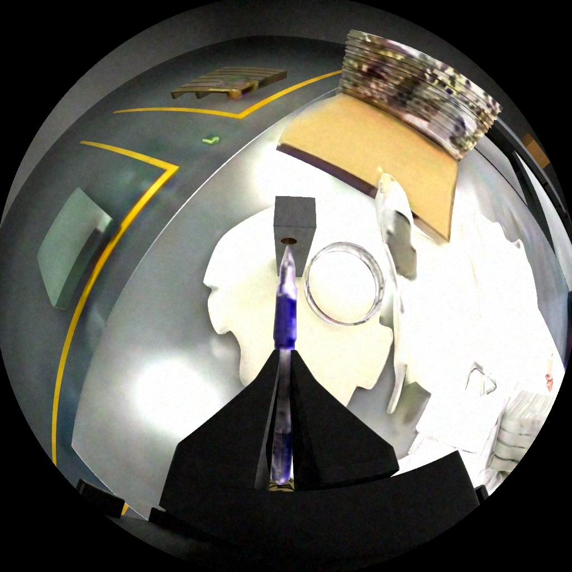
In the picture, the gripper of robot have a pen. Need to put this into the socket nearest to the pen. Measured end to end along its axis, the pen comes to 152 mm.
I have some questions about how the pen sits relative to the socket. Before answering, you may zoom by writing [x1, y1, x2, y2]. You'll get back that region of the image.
[230, 200, 330, 300]
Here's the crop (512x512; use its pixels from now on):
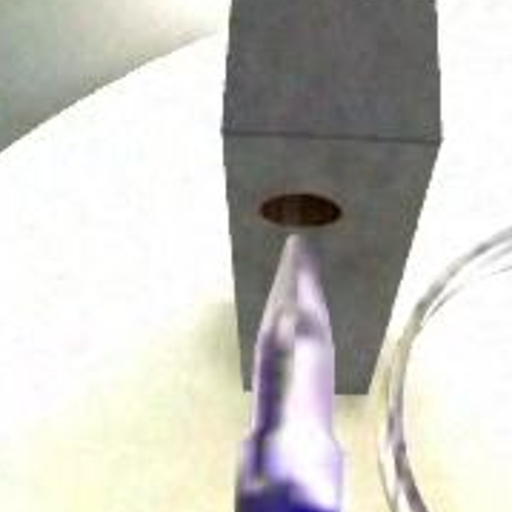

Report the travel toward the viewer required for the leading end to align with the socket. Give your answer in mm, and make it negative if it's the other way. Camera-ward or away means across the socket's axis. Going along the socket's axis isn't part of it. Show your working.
Leading end at (299, 239), socket at (300, 212)
Gap along the axis ≈ 5.3 mm
Pushed straight in, it lands at (300, 200)
Its miss has a component of 11.8 px toward the viewer
Scale that way ≈ 3.75 px/mm
Offset = 11.8 / 3.75 = 3.1 mm
Final answer: -3.1

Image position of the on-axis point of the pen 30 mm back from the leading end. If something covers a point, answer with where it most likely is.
(290, 485)

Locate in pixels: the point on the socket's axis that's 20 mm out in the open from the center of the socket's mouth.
(295, 363)

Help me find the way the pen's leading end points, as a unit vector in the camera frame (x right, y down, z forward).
[0.03, -0.97, 0.25]

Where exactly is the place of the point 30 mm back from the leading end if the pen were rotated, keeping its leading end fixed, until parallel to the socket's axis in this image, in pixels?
(291, 484)

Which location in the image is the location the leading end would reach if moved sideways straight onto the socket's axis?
(299, 250)
